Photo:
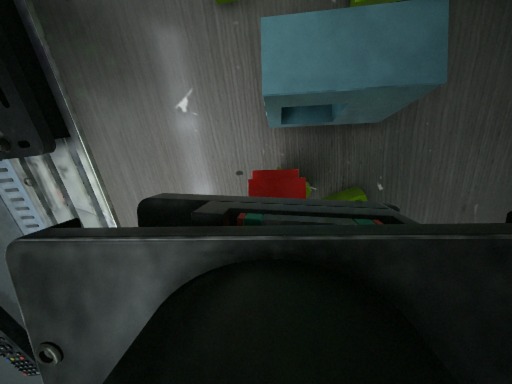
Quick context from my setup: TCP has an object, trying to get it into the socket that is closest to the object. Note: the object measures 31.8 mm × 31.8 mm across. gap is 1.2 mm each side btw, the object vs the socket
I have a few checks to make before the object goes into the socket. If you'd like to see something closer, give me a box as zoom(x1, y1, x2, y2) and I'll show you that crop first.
zoom(190, 50, 420, 280)
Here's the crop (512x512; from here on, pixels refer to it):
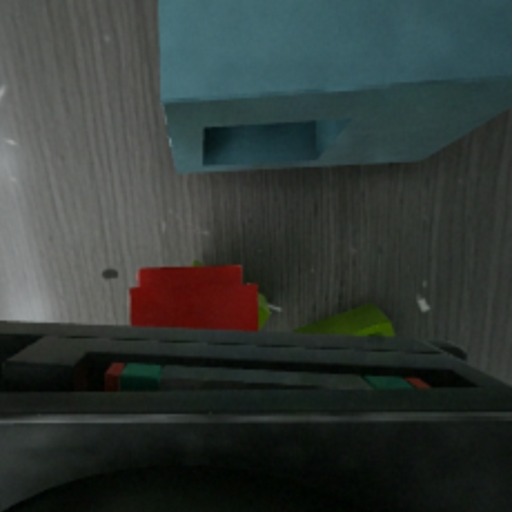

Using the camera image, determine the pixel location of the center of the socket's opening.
(266, 145)

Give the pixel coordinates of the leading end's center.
(185, 268)

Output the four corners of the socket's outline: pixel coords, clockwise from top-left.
(203, 127), (353, 118), (316, 160), (203, 166)

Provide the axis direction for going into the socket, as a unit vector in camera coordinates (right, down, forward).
[-0.02, -1.00, -0.05]

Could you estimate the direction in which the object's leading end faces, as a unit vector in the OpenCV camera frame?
[-0.03, -1.00, -0.05]

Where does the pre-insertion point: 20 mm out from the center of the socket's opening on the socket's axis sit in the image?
(267, 220)

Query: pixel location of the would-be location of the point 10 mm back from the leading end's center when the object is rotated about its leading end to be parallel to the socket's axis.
(185, 304)

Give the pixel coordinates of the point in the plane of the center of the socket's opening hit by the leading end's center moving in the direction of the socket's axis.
(183, 149)

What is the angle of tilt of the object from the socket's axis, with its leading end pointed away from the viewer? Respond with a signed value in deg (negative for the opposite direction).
0

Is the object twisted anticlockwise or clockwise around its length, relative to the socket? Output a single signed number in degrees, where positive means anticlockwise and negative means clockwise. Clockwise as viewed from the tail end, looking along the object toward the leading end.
-9

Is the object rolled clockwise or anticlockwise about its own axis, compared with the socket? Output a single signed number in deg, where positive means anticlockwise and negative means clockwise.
-9

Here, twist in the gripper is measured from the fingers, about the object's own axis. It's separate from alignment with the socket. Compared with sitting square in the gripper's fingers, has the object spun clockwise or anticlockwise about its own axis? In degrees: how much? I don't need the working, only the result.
8° clockwise

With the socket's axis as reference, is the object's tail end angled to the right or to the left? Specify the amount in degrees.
1° right

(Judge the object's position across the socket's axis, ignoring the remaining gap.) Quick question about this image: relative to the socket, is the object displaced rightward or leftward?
It's displaced leftward.

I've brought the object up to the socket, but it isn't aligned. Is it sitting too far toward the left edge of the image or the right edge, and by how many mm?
The left edge, 22 mm

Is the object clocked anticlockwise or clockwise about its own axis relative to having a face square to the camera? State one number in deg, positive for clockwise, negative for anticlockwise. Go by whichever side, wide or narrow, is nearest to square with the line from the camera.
+7
